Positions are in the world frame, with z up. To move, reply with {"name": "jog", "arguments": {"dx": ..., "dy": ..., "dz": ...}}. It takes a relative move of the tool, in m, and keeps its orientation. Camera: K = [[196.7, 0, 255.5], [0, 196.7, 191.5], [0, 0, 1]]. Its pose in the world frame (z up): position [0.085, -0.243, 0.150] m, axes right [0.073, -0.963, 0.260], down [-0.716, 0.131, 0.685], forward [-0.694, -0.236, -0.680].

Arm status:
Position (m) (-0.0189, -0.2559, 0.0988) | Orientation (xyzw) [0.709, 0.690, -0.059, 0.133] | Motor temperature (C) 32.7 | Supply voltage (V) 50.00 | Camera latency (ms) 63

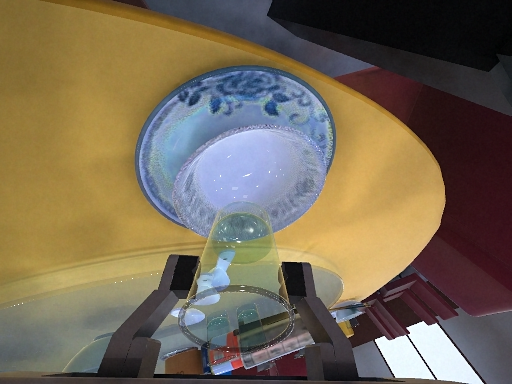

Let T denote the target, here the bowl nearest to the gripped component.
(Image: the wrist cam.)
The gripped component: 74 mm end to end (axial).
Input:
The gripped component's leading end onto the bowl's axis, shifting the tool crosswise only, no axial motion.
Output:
{"name": "jog", "arguments": {"dx": 0.0167, "dy": -0.0110, "dz": 0.0000}}
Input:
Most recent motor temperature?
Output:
32.7 C
